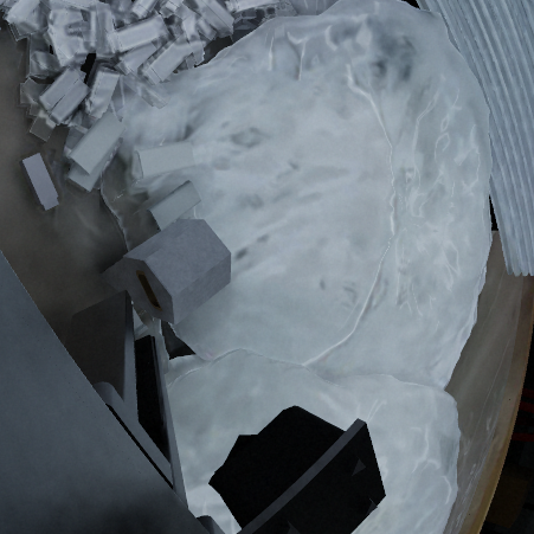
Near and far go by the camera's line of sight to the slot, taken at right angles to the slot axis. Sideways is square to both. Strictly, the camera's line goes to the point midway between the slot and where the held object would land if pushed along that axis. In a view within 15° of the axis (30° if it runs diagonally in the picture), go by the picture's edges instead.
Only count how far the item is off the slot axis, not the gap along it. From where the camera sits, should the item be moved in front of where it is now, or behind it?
behind

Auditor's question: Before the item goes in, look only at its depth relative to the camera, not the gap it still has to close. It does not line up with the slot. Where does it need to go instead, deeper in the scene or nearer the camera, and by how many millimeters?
Deeper in the scene, 5 mm

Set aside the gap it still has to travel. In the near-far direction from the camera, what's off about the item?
It's too near the camera.

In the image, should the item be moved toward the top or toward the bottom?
Top

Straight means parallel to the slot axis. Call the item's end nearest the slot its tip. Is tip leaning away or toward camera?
toward

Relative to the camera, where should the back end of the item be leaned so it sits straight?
Toward the camera

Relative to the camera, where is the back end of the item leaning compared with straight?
Away from the camera
